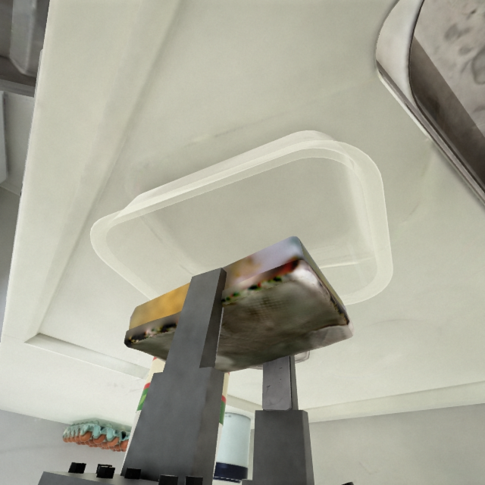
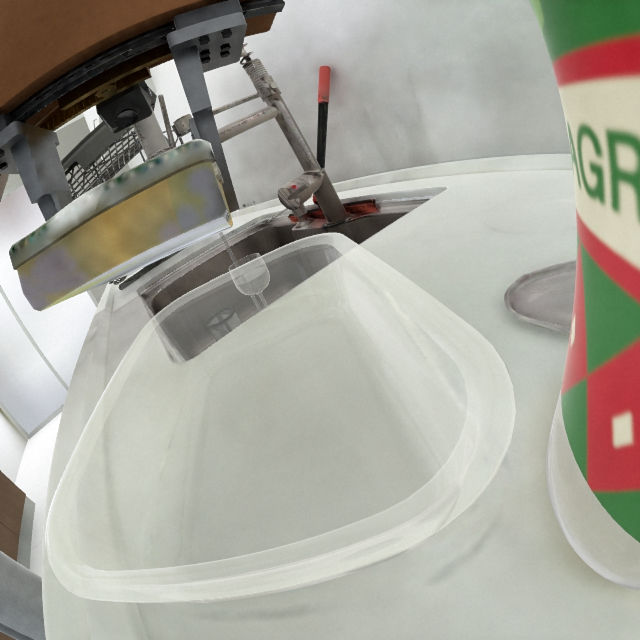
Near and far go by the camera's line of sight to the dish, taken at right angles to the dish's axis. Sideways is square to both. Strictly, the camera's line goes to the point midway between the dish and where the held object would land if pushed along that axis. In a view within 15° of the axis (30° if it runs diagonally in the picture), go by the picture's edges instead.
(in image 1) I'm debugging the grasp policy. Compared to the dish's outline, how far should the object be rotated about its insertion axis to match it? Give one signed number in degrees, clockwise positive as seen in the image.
5.8°
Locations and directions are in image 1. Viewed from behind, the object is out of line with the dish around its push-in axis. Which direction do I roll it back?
Clockwise
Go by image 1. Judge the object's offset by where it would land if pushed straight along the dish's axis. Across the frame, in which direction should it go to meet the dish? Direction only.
left
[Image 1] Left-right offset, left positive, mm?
-4.5 mm
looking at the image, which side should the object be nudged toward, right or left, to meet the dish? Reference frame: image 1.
left
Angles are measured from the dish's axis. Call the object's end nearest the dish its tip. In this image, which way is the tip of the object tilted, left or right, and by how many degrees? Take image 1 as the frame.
Left, 9.2 degrees
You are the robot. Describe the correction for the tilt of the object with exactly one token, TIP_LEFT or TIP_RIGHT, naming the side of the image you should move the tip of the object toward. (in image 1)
TIP_RIGHT
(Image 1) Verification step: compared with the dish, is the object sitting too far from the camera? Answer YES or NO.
NO
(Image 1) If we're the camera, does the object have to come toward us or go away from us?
away from us
